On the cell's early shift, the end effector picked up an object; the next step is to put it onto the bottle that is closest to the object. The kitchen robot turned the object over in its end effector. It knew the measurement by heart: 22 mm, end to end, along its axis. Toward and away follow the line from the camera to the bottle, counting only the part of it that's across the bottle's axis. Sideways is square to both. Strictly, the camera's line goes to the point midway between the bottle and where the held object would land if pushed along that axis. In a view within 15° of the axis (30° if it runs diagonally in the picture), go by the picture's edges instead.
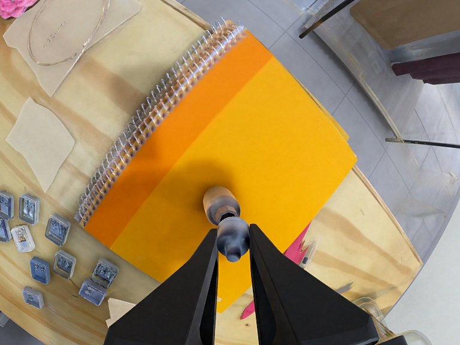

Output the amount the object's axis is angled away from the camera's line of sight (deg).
32°
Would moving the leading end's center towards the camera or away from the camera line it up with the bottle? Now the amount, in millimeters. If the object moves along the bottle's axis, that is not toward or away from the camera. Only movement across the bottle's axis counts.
Towards, 1 mm
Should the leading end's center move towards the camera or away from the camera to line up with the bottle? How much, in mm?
Towards, 1 mm
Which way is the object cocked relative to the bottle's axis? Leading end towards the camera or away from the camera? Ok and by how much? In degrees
Towards, 2°
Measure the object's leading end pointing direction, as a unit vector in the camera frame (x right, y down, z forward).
[0.01, -0.30, 0.95]
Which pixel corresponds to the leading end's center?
x=233, y=230
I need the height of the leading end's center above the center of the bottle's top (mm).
13 mm
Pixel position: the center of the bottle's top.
x=228, y=220
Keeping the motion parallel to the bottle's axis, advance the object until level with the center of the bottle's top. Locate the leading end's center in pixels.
x=229, y=221
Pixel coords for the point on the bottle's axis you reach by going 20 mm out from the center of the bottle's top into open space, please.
x=236, y=236
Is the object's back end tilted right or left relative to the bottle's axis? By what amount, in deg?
Left, 14°
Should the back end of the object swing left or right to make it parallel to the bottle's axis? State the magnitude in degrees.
Right, 14°
